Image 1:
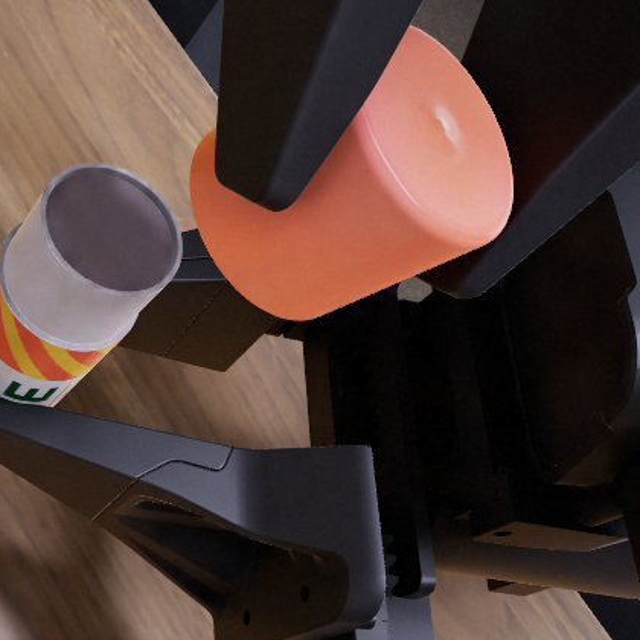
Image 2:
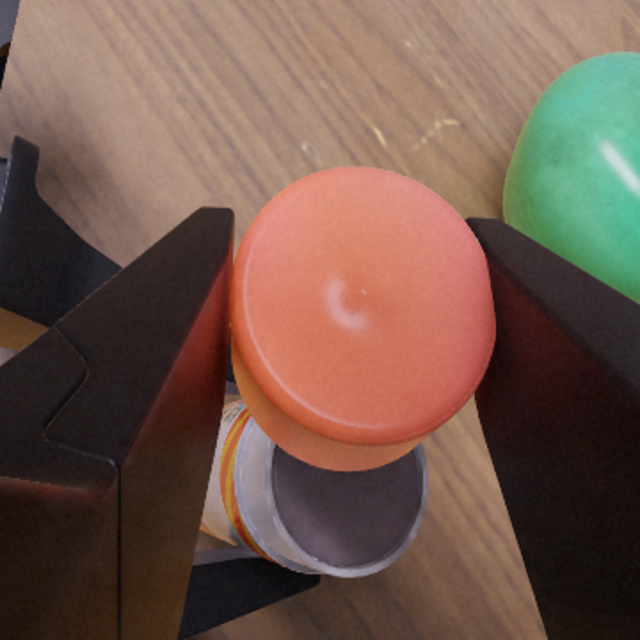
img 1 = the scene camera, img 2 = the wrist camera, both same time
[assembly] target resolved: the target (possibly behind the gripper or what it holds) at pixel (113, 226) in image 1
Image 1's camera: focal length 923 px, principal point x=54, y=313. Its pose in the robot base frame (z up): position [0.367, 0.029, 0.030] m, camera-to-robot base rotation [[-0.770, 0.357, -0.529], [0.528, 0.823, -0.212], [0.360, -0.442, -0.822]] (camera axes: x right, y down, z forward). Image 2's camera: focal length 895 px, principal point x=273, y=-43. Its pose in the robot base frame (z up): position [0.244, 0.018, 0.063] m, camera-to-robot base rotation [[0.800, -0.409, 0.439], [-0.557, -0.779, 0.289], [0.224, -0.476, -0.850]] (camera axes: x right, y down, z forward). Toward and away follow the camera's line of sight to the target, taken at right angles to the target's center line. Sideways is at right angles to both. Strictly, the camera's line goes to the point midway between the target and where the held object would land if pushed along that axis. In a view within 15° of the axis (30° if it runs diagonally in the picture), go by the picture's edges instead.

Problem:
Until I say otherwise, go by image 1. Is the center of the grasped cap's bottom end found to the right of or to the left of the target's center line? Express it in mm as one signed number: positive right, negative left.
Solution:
+15.7
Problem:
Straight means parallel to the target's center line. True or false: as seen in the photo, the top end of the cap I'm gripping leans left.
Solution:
False
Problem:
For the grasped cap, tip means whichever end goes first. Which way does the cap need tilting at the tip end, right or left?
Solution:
Right
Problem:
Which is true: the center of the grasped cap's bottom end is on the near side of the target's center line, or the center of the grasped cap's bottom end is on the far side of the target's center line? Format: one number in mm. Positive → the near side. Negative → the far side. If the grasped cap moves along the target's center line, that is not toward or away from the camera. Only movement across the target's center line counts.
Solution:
+6.0
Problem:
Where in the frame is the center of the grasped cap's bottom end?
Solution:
x=271, y=219
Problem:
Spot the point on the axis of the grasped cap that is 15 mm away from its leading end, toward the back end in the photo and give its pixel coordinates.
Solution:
x=365, y=166
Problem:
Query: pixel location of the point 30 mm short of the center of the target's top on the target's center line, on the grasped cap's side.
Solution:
x=208, y=107
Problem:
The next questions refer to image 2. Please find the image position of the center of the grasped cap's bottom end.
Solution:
x=342, y=343
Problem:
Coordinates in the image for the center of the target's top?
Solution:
x=348, y=474
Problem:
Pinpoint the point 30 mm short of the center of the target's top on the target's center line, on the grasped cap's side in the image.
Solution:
x=425, y=478
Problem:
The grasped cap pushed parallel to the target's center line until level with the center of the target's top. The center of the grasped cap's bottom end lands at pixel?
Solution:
x=287, y=363
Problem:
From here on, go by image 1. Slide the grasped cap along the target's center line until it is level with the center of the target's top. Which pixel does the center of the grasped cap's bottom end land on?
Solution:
x=168, y=317
